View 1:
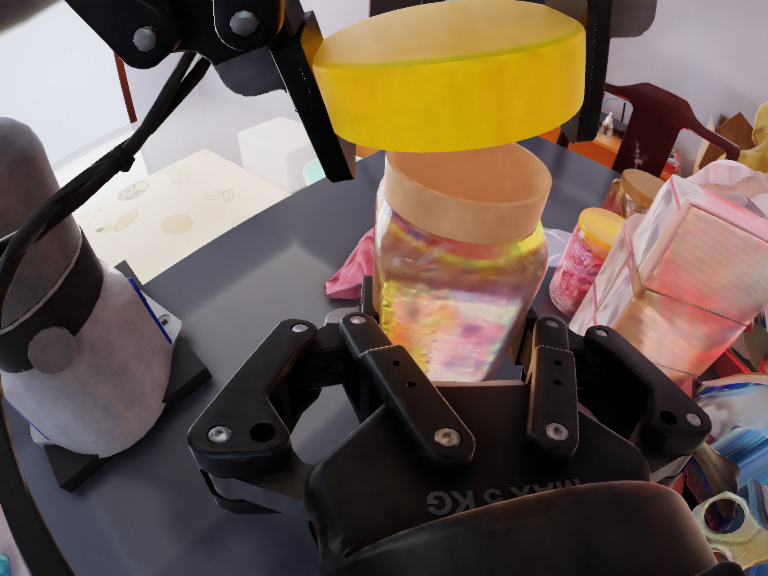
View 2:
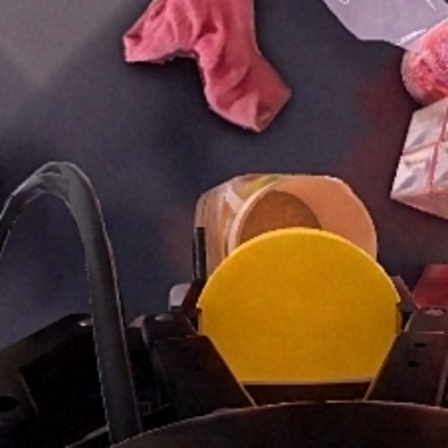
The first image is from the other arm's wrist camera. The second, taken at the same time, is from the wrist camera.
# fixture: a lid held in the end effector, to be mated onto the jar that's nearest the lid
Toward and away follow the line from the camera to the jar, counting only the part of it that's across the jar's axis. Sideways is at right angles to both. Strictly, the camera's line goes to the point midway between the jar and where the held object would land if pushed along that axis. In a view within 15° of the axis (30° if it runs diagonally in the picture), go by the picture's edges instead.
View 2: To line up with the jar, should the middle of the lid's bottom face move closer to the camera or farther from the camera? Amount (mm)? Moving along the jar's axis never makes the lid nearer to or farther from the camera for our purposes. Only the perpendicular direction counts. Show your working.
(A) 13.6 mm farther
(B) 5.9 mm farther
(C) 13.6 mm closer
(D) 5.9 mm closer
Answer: View 2: leading end at [298, 322], jar at [308, 248]
View 1: leading end at [452, 86], jar at [470, 158]
Let g be the gap along the axis, d the offset away from view 2's camera, and s the offset downward in view 2
s ≈ 24.7 mm
In view 2 it looks -1.2 mm out along the axis: 0.31 g + 0.93 d - 0.19 s = -1.2
In view 1 it looks 16.0 mm out along the axis: 0.91 g - 0.02 d - 0.42 s = 16.0
Solving: g = 28.9 mm, d = -5.9 mm
Final answer: B
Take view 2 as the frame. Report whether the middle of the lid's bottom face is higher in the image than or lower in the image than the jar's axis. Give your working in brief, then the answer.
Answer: Leading end at [298, 322], jar at [308, 248]
Gap along the axis ≈ 28.9 mm
Pushed straight on, it lands at [274, 310]
Its miss has a component of 68.4 px down in the image
Scale that way ≈ 2.77 px/mm
Offset = 68.4 / 2.77 = 24.7 mm
Final answer: lower
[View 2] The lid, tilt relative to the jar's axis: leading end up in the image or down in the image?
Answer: up
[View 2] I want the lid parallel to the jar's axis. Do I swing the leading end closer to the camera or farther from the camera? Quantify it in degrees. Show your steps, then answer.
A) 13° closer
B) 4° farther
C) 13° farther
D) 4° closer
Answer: Leading end at [298, 322]
10 mm back along its center line: [299, 331]
If it were straight, that would be at [308, 328]
The difference has a component of 7.5 px closer to the camera
At about 3.33 px/mm, that's 7.5 / 3.33 = 2.3 mm
Its back end leans asin(2.3 / 10) = 13° that way, so its leading end points farther from the camera
Final answer: A
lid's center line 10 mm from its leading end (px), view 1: [446, 45]
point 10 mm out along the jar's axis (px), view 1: [475, 129]
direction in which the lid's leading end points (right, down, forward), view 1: [0.22, 0.61, 0.76]
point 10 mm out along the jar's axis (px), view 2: [317, 249]
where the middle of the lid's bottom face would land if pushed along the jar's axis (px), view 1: [438, 190]
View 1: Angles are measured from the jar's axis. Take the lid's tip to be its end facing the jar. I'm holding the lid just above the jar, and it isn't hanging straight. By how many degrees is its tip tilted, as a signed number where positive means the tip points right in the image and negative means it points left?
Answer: 14°
